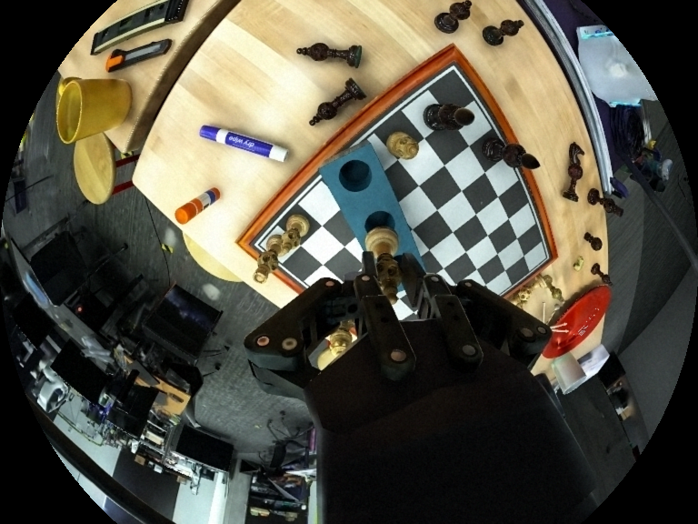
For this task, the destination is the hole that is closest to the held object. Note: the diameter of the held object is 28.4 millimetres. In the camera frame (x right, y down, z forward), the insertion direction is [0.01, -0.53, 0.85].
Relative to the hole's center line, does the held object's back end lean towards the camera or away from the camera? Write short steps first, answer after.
Leading end at (381, 240)
50 mm back along its center line: (389, 282)
If it were straight, that would be at (389, 275)
The difference has a component of 7.2 px away from the camera
At about 1.21 px/mm, that's 7.2 / 1.21 = 6.0 mm
Its back end leans asin(6.0 / 50) = 7° that way, so its leading end points towards the camera
=> Away
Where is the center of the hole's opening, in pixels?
(380, 225)
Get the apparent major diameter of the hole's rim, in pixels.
30 px
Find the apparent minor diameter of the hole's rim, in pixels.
28 px
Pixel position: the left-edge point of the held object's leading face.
(364, 244)
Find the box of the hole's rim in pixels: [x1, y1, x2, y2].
[364, 210, 395, 239]
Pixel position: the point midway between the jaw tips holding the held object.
(387, 263)
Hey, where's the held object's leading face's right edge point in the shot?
(398, 236)
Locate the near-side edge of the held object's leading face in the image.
(378, 225)
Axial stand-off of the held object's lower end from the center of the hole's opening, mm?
35.5 mm
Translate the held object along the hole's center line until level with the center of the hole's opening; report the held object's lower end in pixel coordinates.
(377, 223)
